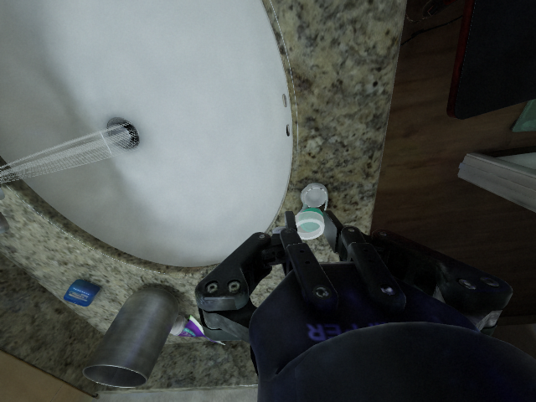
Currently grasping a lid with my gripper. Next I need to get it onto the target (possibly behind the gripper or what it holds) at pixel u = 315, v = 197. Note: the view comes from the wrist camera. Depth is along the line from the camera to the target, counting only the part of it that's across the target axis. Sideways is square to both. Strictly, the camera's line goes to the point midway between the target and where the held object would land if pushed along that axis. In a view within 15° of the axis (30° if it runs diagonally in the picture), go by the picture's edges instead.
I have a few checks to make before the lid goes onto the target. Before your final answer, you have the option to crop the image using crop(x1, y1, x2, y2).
crop(260, 150, 360, 250)
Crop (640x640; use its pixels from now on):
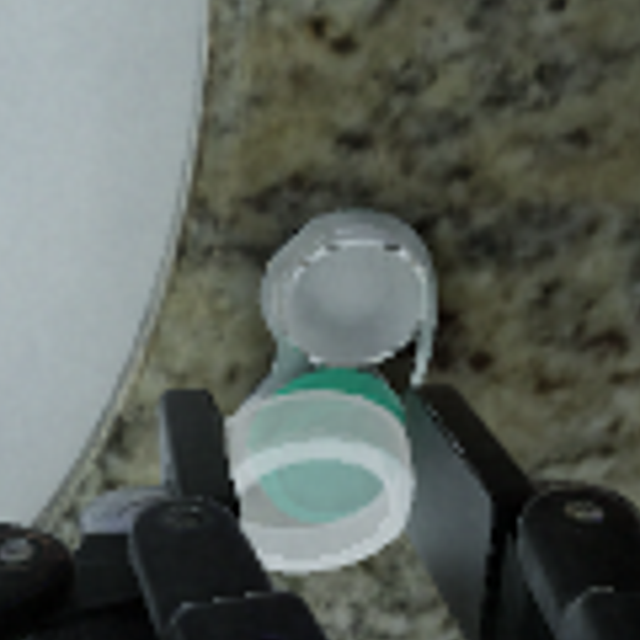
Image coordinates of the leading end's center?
(301, 465)
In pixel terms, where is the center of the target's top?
(353, 306)
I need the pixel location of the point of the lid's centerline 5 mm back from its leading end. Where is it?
(307, 490)
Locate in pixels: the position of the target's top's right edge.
(427, 280)
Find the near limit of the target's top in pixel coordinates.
(332, 243)
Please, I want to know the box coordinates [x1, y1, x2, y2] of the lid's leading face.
[195, 389, 410, 532]
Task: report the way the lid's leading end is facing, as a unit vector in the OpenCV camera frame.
[0.00, -0.66, 0.75]
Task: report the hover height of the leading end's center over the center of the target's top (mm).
43.9
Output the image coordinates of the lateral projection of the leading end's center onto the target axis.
(417, 452)
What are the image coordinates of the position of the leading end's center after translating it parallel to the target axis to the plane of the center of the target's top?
(258, 316)
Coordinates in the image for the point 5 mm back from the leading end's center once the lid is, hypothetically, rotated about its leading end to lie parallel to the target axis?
(307, 486)
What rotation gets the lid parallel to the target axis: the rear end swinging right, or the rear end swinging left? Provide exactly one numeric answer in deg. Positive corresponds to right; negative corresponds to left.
4
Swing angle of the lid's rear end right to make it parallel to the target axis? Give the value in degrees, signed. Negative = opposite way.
4
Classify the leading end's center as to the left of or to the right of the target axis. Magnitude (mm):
16.4 mm left
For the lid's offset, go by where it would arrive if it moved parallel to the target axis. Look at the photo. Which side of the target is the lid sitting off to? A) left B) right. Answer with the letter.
A
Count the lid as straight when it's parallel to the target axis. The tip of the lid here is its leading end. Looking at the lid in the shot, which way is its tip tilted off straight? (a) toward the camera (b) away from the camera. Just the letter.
a
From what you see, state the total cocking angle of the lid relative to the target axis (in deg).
11
